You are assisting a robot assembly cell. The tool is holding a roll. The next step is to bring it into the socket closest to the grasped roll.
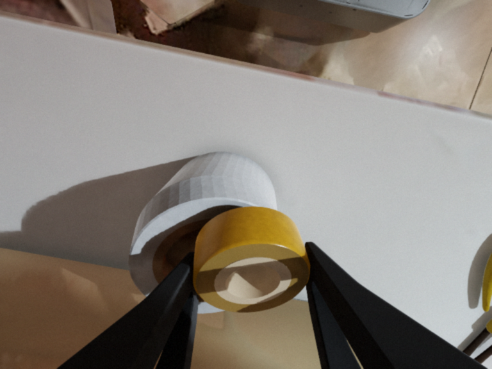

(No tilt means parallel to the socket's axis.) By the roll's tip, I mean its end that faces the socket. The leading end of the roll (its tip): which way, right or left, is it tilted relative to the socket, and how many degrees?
Right, 6°
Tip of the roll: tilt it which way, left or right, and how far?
6° to the left
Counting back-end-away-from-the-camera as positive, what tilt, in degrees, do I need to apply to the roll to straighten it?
-5 degrees
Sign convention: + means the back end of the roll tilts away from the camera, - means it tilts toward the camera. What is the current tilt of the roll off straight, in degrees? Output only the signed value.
+5
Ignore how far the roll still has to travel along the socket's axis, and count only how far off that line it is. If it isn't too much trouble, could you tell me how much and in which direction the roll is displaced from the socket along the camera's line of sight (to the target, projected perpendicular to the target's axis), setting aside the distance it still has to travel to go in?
13.2 mm toward the camera
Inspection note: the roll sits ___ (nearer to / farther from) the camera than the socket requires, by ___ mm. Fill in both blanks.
Nearer to, 13.2 mm
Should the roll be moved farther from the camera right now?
Yes
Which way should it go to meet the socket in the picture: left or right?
Left
